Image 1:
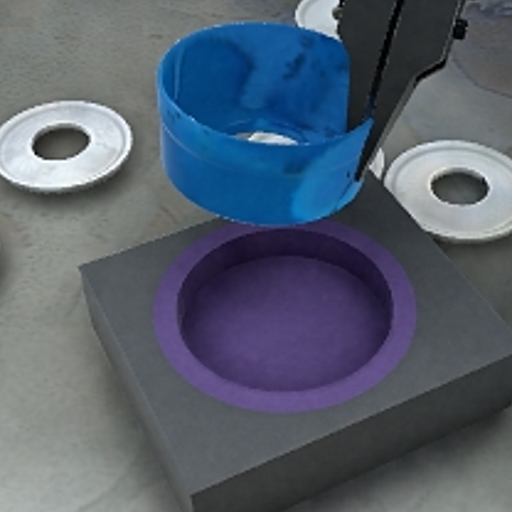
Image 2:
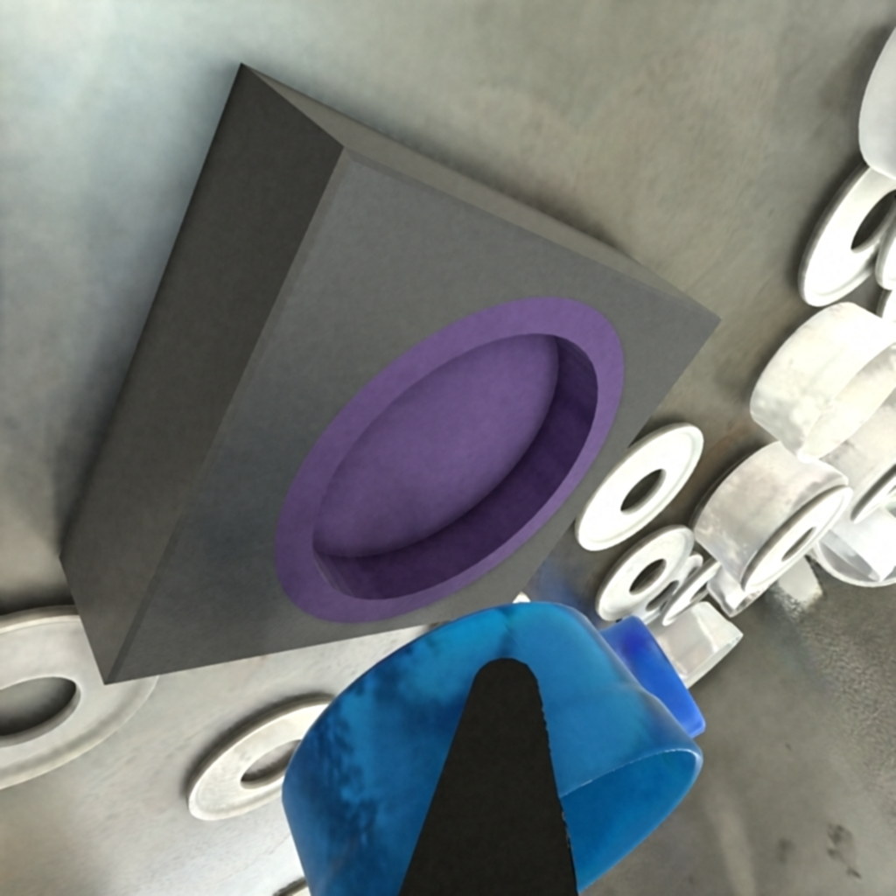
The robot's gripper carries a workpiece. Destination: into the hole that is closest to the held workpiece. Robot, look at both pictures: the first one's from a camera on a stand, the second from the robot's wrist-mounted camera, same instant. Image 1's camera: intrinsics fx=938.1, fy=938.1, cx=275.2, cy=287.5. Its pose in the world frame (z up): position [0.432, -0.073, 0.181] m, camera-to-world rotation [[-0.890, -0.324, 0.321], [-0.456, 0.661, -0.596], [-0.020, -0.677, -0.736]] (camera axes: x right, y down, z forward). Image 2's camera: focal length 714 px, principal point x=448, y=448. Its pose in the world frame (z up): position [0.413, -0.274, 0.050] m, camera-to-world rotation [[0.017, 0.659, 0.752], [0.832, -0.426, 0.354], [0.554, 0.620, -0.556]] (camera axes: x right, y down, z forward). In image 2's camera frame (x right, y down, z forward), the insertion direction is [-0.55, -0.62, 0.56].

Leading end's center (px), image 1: x=263, y=165
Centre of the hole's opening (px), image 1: x=284, y=304
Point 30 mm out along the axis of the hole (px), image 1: x=282, y=226
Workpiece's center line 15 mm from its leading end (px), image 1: x=267, y=120
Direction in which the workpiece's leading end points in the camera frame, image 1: [-0.09, 0.72, 0.69]
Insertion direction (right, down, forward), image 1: [0.02, 0.68, 0.74]
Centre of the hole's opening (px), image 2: x=467, y=479
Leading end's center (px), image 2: x=443, y=711
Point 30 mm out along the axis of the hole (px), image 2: x=576, y=603
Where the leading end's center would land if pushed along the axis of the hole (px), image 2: x=365, y=594
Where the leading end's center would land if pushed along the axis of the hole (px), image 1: x=265, y=233
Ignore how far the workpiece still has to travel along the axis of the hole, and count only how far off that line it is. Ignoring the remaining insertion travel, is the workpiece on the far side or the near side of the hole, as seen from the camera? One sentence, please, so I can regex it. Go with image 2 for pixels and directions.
It is on the far side.
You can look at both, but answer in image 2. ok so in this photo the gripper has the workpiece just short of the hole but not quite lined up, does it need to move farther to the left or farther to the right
farther to the right
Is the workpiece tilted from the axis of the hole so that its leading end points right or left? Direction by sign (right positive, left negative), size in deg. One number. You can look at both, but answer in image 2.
+4
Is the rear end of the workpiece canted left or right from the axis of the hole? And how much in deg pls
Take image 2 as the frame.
Left, 4°
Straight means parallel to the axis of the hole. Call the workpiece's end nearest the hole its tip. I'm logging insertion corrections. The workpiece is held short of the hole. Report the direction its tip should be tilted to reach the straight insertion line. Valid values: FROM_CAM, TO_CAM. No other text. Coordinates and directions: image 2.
TO_CAM
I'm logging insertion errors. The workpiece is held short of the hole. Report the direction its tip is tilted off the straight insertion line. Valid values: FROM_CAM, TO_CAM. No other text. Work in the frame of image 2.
FROM_CAM
